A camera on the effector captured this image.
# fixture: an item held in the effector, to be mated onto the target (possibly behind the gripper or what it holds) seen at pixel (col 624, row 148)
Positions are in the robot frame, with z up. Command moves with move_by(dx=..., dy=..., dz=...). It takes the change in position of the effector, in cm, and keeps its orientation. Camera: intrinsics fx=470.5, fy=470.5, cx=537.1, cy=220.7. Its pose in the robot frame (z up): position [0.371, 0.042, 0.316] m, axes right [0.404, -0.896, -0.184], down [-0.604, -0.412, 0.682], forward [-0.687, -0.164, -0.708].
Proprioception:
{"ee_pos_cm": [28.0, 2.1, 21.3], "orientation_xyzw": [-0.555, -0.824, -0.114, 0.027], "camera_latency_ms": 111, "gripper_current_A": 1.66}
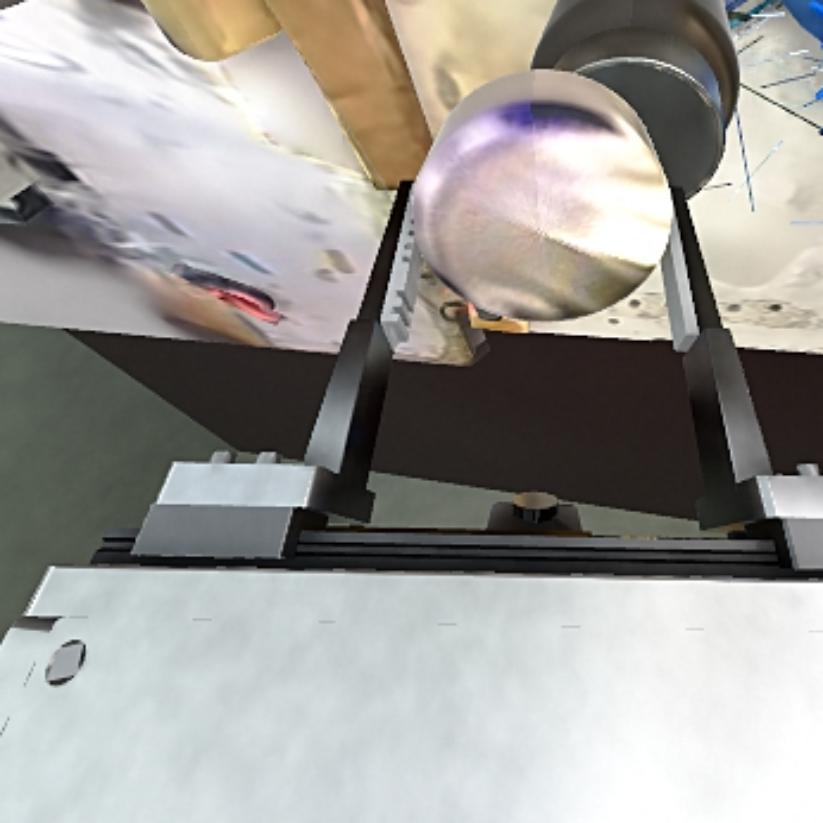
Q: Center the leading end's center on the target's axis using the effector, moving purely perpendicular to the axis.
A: move_by(dx=1.5, dy=-1.9, dz=0.0)
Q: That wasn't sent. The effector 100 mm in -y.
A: move_by(dx=0.0, dy=-10.0, dz=0.0)
